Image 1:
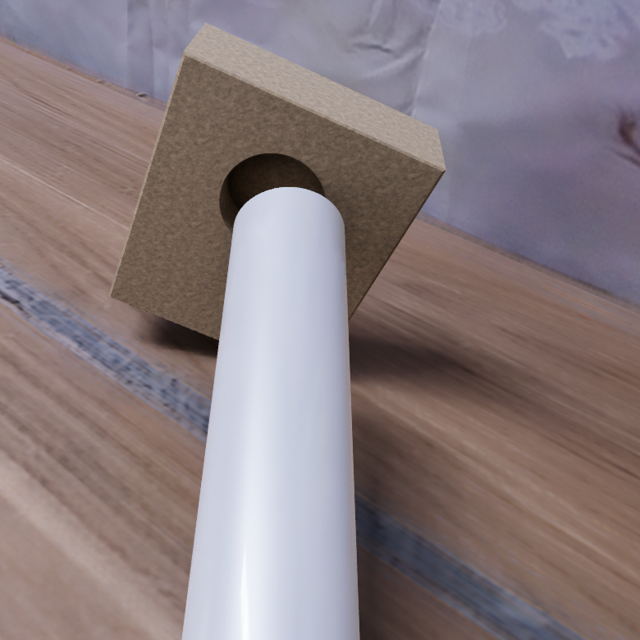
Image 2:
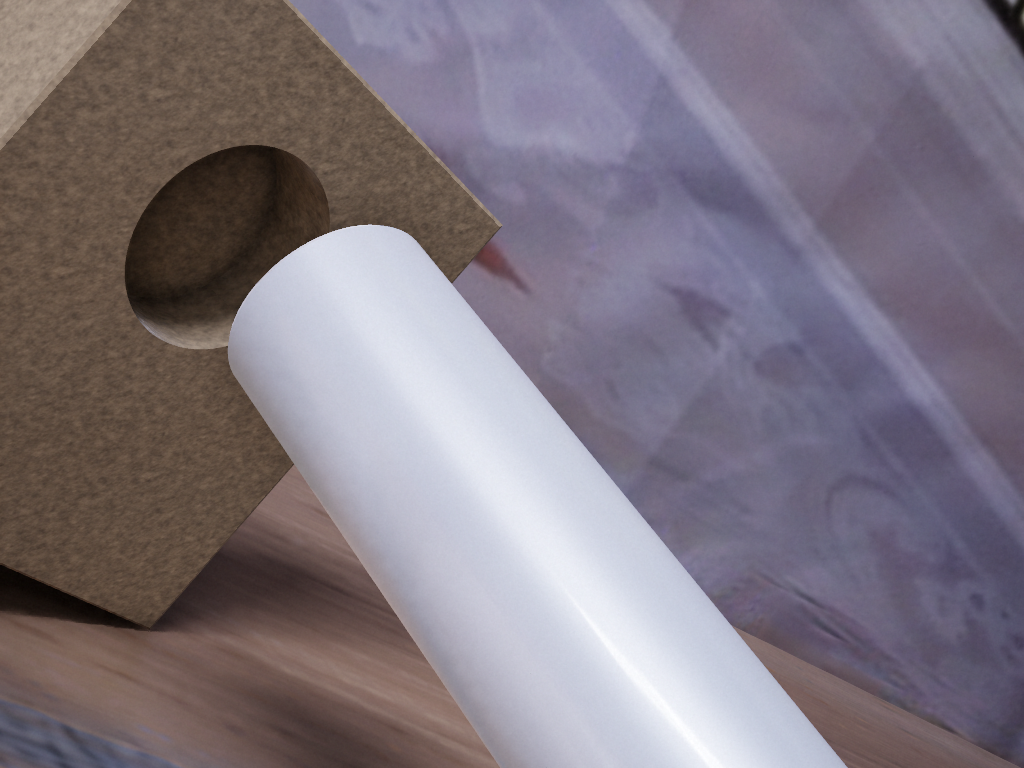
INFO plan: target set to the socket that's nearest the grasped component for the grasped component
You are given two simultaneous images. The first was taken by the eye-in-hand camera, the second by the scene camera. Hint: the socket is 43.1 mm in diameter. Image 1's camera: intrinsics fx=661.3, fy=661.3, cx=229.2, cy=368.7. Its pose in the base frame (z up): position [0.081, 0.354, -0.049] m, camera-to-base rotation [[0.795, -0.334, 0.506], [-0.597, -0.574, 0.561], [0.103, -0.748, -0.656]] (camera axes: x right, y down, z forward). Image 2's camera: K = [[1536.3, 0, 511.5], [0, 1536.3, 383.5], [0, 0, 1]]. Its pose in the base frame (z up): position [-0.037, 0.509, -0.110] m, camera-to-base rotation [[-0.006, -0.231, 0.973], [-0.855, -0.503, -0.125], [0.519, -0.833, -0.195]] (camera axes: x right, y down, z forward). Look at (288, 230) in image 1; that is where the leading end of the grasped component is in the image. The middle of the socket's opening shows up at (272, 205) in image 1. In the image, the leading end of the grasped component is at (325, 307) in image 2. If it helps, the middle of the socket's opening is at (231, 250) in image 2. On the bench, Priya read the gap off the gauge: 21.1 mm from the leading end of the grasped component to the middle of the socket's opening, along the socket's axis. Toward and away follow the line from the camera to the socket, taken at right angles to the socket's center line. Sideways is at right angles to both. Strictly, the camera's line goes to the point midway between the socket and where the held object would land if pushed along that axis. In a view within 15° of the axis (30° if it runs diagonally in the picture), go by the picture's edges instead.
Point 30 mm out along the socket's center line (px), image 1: (262, 242)
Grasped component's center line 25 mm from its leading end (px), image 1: (286, 276)
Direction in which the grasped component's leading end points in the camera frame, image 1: [0.08, -0.78, 0.62]
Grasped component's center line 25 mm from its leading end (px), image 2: (394, 400)
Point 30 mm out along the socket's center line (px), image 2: (313, 328)
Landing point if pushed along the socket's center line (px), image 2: (268, 254)
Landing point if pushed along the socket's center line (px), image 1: (293, 205)
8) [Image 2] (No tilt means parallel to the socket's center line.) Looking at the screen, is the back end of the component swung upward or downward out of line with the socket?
downward
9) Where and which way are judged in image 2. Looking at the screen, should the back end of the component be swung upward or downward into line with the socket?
upward
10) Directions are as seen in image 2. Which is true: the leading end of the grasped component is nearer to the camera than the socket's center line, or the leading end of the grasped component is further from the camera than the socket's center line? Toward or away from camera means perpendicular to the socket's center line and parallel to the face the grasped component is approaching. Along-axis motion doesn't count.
Further
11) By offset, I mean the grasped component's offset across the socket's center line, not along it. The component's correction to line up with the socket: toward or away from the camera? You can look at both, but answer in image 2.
Toward
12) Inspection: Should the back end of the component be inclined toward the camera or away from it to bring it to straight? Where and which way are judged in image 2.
The back end should be inclined 9° toward the camera.
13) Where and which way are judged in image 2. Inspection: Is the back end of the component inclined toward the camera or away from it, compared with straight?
The back end is inclined 9° away from the camera.
